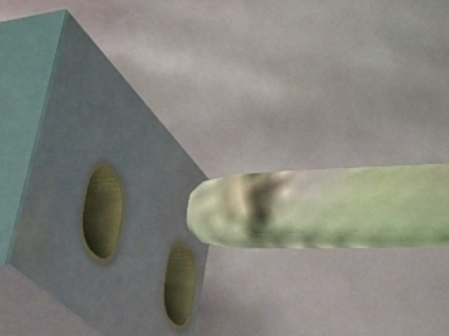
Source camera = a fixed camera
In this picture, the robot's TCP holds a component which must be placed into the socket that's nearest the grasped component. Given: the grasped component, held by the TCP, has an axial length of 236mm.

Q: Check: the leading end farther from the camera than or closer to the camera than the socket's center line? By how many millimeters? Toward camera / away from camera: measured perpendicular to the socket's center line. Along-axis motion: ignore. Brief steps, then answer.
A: Leading end at (192, 212), socket at (103, 212)
Gap along the axis ≈ 21.3 mm
Pushed straight in, it lands at (100, 218)
Its miss has a component of 2.8 px closer to the camera
Scale that way ≈ 2.44 px/mm
Offset = 2.8 / 2.44 = 1.1 mm
Answer: Closer, 1.1 mm
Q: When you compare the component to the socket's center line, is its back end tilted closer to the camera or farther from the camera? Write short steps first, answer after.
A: If it were straight, the component would be seen about 64° from end-on
It's seen about 69° from end-on
Its back end leans 69 - 64 = 5° farther from the camera, so its leading end points closer to the camera
Answer: Farther
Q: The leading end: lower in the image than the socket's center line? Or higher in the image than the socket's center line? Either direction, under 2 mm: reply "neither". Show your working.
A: Leading end at (192, 212), socket at (103, 212)
Gap along the axis ≈ 21.3 mm
Pushed straight in, it lands at (100, 218)
Its miss has a component of 5.8 px down in the image
Scale that way ≈ 4.78 px/mm
Offset = 5.8 / 4.78 = 1.2 mm
Answer: neither
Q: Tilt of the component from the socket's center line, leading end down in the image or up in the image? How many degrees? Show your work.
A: Leading end at (192, 212)
30 mm back along its center line: (345, 208)
If it were straight, that would be at (341, 202)
The difference has a component of 6.4 px down in the image
At about 5.43 px/mm, that's 6.4 / 5.43 = 1.2 mm
Its back end leans asin(1.2 / 30) = 2° that way, so its leading end points up in the image
Answer: Up, 2°
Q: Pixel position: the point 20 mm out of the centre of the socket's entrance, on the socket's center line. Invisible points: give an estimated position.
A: (189, 206)
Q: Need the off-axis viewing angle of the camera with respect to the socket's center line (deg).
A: 59°
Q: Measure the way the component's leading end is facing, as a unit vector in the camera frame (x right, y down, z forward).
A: [-0.89, 0.01, 0.45]
